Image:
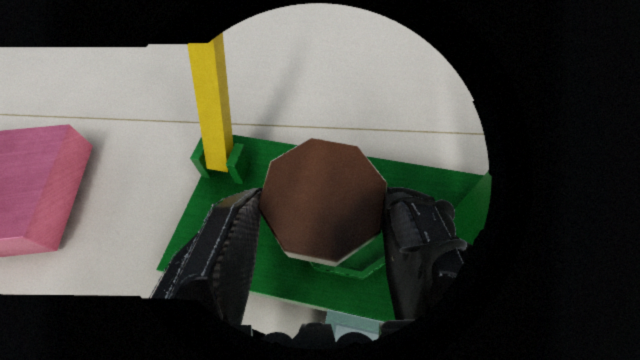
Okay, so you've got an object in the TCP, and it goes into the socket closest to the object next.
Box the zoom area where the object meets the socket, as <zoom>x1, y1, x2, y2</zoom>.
<zoom>210, 80, 490, 360</zoom>
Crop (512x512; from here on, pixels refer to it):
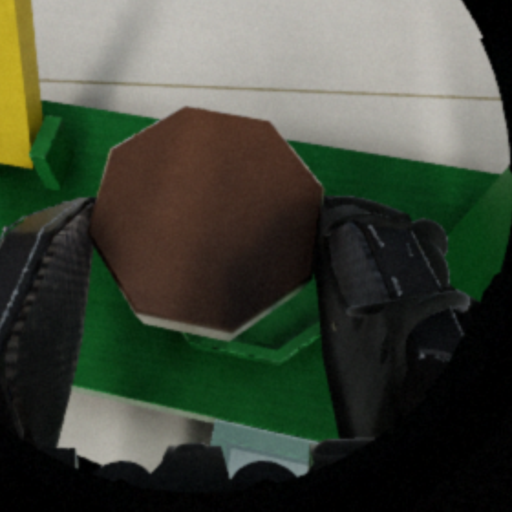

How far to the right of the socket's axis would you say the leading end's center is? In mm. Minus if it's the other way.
-11.5

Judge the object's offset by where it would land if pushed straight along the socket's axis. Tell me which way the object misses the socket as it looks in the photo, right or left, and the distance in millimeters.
Left, 11.5 millimeters
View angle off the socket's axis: 24 degrees
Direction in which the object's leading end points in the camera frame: [0.01, 0.35, 0.94]

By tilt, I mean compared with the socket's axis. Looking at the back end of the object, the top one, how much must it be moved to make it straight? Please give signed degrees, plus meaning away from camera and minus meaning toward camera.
+10°

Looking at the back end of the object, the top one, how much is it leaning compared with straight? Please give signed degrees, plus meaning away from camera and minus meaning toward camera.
-10°
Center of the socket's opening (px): (252, 253)
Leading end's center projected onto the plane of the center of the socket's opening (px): (207, 274)

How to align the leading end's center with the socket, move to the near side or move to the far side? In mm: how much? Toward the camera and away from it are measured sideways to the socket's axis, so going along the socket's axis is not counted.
Far side, 7.4 mm

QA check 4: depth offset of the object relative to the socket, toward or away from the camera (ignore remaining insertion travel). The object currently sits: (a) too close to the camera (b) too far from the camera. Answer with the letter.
a
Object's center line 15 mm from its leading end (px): (206, 214)
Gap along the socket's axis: 25.4 mm
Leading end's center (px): (206, 233)
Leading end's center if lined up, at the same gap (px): (259, 209)
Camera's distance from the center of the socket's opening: 15.0 cm
